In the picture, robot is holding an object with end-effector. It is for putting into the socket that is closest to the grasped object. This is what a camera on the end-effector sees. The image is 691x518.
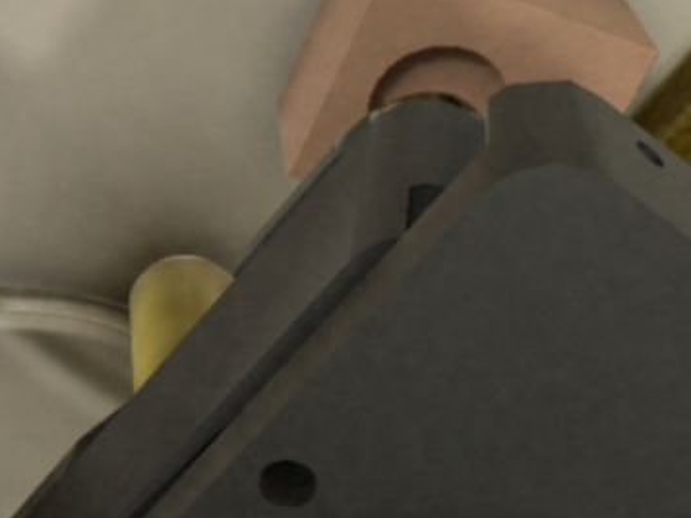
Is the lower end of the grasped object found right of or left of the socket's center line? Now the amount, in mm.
4.5 mm left

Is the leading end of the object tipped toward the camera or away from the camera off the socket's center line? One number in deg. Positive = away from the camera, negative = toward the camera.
-9

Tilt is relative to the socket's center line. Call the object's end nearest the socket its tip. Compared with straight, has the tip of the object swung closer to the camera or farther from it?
closer
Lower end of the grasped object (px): (419, 146)
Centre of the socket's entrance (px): (439, 109)
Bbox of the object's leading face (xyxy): [353, 91, 484, 197]
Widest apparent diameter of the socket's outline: 144 px
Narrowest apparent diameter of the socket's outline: 122 px
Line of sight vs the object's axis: 42 deg
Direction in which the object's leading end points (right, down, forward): [-0.28, -0.59, 0.76]
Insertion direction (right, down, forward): [-0.19, -0.48, 0.86]
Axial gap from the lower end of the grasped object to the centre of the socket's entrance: 9.2 mm
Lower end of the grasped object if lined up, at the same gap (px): (449, 140)
